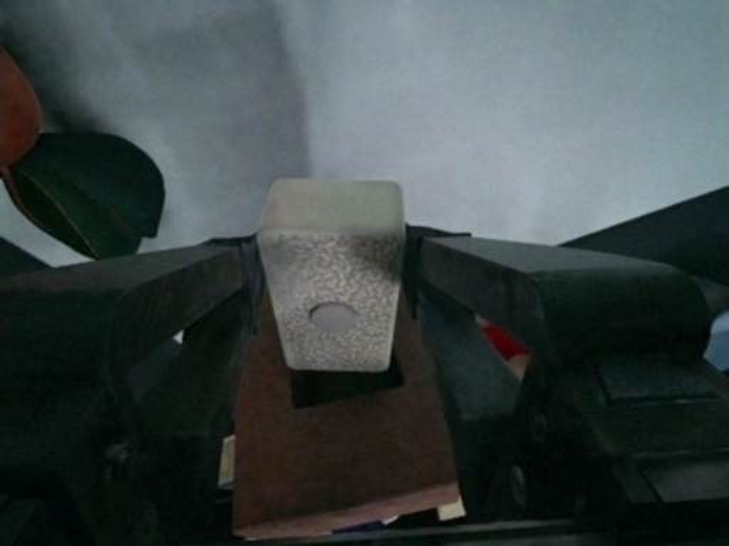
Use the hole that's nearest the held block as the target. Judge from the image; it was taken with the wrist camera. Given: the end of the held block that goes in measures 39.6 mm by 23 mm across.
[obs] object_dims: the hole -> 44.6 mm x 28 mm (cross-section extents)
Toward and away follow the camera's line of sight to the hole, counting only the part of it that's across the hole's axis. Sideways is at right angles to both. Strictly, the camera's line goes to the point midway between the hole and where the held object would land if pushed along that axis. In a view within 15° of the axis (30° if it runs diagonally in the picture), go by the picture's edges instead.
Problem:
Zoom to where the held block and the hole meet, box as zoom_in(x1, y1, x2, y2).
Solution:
zoom_in(160, 210, 480, 530)
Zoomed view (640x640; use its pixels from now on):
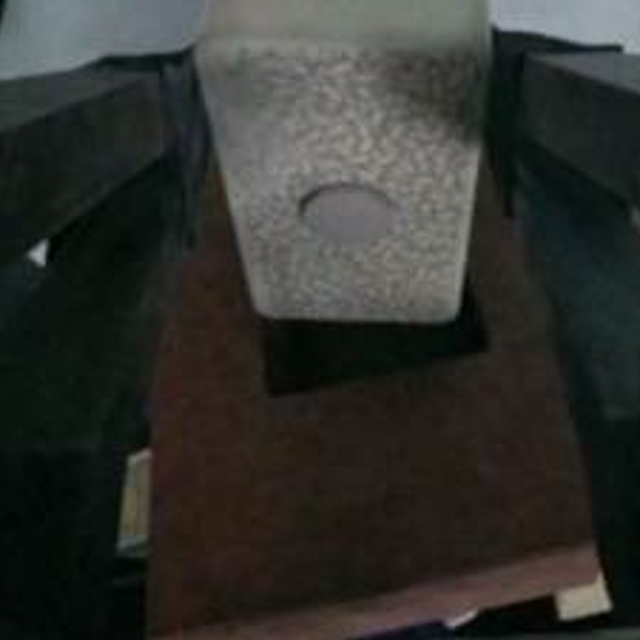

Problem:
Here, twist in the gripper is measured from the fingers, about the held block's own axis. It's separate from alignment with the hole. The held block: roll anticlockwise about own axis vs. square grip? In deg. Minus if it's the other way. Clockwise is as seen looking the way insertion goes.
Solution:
-5

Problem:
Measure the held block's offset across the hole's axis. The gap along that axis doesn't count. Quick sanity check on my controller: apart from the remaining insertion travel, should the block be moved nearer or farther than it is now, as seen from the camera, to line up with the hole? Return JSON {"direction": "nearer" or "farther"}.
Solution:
{"direction": "nearer"}

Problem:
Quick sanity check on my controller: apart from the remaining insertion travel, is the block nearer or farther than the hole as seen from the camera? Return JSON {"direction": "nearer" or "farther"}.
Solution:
{"direction": "farther"}

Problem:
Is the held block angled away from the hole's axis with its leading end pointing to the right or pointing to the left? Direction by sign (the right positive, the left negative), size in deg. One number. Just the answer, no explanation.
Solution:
-8

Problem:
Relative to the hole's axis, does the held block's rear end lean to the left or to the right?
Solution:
right

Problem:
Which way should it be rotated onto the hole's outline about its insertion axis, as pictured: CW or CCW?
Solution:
CCW

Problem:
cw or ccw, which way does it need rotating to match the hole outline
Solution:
ccw

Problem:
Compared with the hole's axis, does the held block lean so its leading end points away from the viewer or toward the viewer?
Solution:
toward

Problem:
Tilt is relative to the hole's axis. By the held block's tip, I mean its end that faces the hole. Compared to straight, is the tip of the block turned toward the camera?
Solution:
Yes
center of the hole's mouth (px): x=369, y=308
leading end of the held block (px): x=360, y=271
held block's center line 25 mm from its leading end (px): x=353, y=196
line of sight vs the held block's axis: 32°
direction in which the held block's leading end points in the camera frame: [0.00, 0.67, 0.74]
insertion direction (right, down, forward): [0.12, 0.60, 0.79]
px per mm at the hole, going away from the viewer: 4.5
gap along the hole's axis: 5.6 mm
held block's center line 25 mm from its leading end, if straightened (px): x=335, y=206
